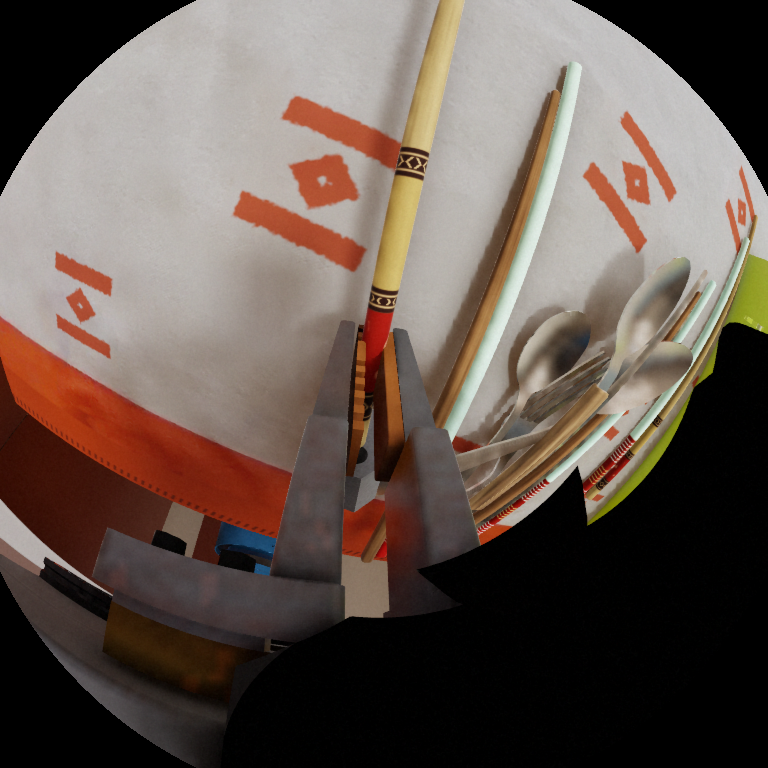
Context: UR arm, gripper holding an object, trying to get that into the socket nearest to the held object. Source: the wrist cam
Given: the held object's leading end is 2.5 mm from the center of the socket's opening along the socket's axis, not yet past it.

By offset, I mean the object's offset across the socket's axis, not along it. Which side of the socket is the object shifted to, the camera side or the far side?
The far side, 3 mm.
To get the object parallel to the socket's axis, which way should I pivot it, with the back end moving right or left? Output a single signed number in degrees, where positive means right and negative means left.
-1
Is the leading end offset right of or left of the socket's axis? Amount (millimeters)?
1 mm left
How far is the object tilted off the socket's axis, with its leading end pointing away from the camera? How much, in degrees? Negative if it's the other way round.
-1
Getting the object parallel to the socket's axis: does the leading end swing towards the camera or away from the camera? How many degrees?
1 degree away
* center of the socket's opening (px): (354, 453)
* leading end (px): (354, 442)
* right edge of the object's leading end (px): (365, 444)
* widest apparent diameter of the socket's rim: 26 px
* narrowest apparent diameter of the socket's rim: 19 px
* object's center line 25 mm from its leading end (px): (366, 379)
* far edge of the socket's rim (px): (356, 444)
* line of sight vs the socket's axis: 41 degrees
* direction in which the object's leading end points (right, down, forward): [-0.19, 0.81, 0.56]
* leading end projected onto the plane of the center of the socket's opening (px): (354, 447)
